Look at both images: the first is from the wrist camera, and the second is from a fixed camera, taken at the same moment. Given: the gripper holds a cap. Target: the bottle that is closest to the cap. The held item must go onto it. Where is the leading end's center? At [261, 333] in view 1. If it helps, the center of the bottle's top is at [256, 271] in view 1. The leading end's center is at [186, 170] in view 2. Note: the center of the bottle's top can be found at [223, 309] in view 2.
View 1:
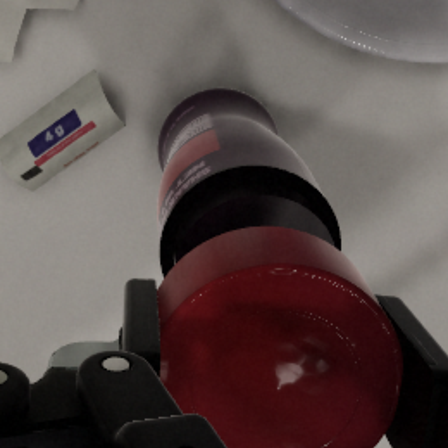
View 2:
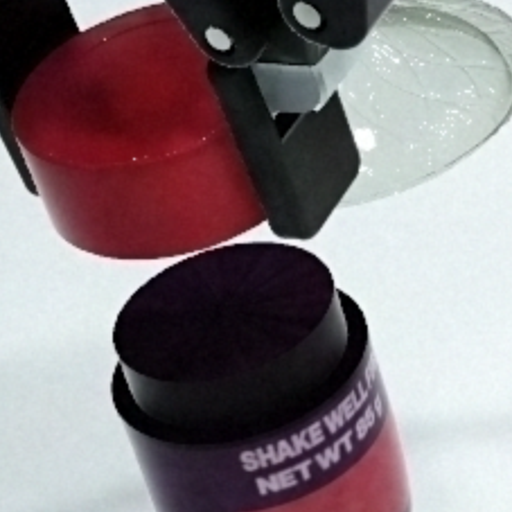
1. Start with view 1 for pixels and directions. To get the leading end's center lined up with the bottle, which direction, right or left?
right
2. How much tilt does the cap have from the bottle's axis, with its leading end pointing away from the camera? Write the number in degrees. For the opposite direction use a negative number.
3
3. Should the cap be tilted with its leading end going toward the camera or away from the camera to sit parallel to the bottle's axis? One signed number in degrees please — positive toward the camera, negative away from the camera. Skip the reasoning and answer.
3
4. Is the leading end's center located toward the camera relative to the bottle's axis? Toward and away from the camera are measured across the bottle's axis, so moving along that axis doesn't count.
yes
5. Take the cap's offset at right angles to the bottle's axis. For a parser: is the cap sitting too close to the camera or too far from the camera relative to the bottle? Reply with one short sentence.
It is too close to the camera.
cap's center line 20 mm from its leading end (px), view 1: [275, 386]
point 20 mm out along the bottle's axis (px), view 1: [268, 311]
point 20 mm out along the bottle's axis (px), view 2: [193, 221]
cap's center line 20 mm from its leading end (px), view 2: [151, 75]
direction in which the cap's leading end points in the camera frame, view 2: [0.19, 0.75, 0.63]
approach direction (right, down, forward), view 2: [0.18, 0.79, 0.59]
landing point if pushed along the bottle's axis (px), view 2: [235, 317]
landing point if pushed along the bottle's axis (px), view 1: [242, 265]
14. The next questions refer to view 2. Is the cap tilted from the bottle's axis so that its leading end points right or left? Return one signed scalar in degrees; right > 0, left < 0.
1
